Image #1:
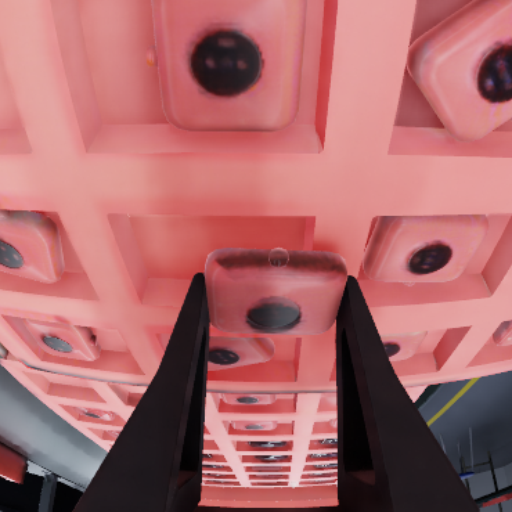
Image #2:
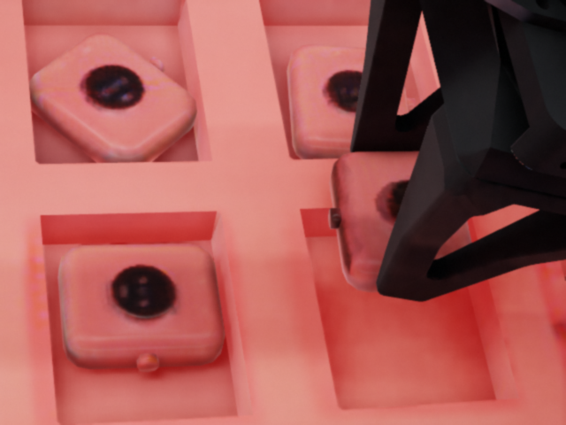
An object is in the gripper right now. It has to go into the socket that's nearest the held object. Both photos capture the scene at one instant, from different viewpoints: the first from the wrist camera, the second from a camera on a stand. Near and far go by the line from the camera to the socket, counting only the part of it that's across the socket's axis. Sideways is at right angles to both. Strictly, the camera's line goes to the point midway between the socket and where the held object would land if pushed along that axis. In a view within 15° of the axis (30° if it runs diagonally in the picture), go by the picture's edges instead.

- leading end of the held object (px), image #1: (273, 285)
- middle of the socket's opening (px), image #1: (215, 267)
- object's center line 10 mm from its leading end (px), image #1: (274, 311)
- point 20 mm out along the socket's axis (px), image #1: (210, 320)
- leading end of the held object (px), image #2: (398, 228)
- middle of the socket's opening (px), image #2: (406, 301)
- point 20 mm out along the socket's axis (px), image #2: (425, 259)
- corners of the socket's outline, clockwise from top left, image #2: (298, 207), (468, 204), (520, 400), (337, 410)
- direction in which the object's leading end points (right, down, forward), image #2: [-0.12, 0.57, 0.81]
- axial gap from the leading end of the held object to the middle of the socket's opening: 6.7 mm
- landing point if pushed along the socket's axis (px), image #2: (392, 242)
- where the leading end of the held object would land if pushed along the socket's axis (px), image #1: (273, 268)
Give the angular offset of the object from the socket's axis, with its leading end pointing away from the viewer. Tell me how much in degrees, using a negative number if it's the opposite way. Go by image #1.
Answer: 3.3
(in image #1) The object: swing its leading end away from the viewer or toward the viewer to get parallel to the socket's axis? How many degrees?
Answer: 3.3° toward
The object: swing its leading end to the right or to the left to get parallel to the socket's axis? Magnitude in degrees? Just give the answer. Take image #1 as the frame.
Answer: 0.5° left
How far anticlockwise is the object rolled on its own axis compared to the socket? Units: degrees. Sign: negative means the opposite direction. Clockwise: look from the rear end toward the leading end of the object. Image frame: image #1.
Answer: -2.6
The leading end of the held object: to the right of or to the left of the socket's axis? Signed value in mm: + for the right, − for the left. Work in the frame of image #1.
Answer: 18.8
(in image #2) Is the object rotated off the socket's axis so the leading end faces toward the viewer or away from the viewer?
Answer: away
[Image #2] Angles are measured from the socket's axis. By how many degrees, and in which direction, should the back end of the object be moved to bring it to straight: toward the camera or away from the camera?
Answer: 2.0°, away from the camera
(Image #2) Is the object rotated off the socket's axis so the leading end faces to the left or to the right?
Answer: right
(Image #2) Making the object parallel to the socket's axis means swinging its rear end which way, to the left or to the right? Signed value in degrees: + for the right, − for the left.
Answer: 2.7
